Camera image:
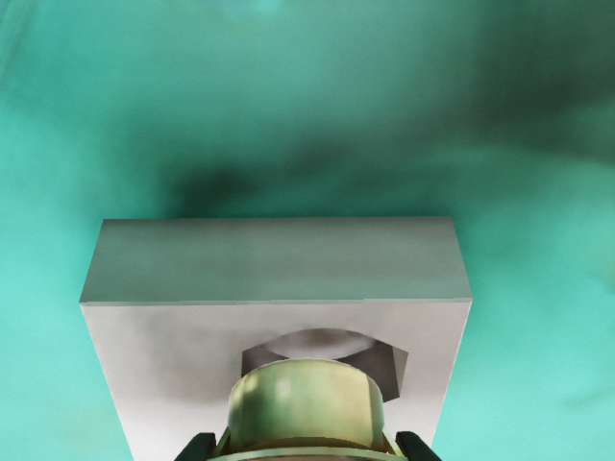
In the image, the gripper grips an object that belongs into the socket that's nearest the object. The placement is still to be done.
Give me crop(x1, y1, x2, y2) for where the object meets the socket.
crop(120, 131, 450, 461)
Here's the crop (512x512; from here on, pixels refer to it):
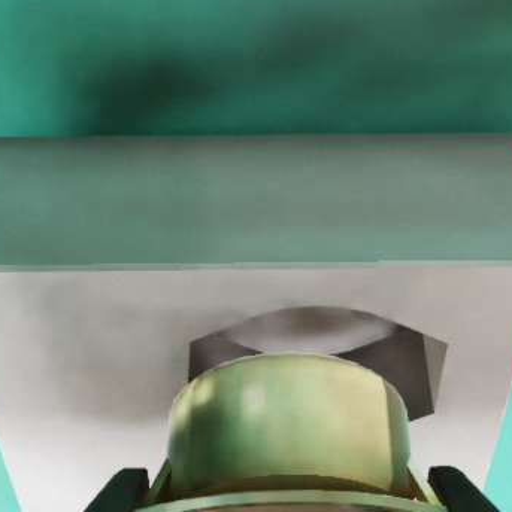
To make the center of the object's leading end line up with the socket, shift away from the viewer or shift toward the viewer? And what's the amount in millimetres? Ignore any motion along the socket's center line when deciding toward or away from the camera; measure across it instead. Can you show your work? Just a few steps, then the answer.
Leading end at [287, 401], socket at [312, 381]
Gap along the axis ≈ 4.0 mm
Pushed straight in, it lands at [286, 371]
Its miss has a component of 10.8 px toward the viewer
Scale that way ≈ 4.93 px/mm
Offset = 10.8 / 4.93 = 2.2 mm
=> Away, 2.2 mm
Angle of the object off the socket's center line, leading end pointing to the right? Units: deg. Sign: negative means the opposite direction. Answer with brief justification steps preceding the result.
Leading end at [287, 401]
10 mm back along its center line: [288, 486]
If it were straight, that would be at [289, 482]
The difference has a component of 1.0 px to the left
At about 9.44 px/mm, that's 1.0 / 9.44 = 0.1 mm
Its tail end leans asin(0.1 / 10) = 1° that way, so its leading end points to the right
=> +1
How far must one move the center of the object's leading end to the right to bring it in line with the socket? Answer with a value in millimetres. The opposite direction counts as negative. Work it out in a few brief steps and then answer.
Leading end at [287, 401], socket at [312, 381]
Gap along the axis ≈ 4.0 mm
Pushed straight in, it lands at [286, 371]
Its miss has a component of 24.7 px to the left
Scale that way ≈ 8.61 px/mm
Offset = 24.7 / 8.61 = 2.9 mm
=> +2.9
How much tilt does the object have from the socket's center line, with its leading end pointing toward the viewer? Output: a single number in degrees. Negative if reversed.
+5
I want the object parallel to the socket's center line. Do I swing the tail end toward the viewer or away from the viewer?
Toward
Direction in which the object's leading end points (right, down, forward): [-0.02, -0.75, 0.66]
